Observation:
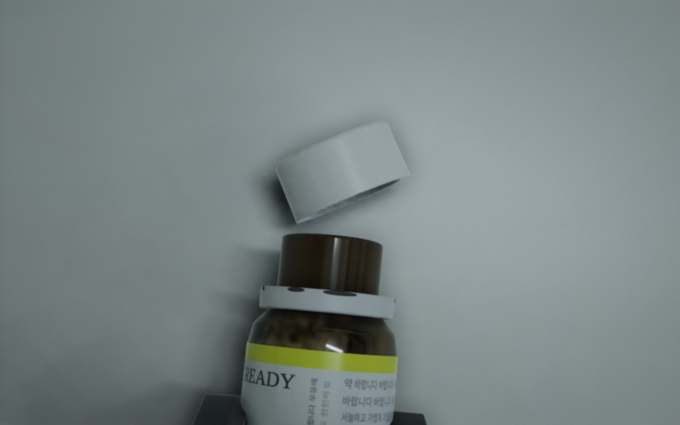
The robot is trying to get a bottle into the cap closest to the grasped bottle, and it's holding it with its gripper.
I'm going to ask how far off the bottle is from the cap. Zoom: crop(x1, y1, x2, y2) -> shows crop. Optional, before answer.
crop(180, 15, 590, 425)
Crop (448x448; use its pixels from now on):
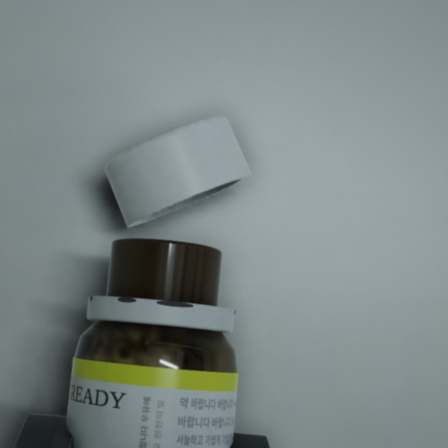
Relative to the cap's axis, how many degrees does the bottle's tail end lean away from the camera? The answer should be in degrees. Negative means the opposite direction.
-7
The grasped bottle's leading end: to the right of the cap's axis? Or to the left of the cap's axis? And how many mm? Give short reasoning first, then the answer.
Leading end at (167, 246), cap at (189, 201)
Gap along the axis ≈ 5.4 mm
Pushed straight in, it lands at (153, 212)
Its miss has a component of 38.0 px to the left
Scale that way ≈ 6.48 px/mm
Offset = 38.0 / 6.48 = 5.9 mm
=> left, 5.9 mm
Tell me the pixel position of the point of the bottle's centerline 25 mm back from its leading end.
(150, 418)
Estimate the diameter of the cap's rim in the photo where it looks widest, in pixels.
112 px
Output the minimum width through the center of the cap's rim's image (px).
6 px
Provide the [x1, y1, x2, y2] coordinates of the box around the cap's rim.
[138, 179, 241, 222]
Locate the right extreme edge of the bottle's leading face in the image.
(222, 250)
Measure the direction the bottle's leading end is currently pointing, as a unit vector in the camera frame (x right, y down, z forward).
[0.09, -0.98, 0.15]
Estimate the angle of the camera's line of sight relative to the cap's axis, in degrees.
87°
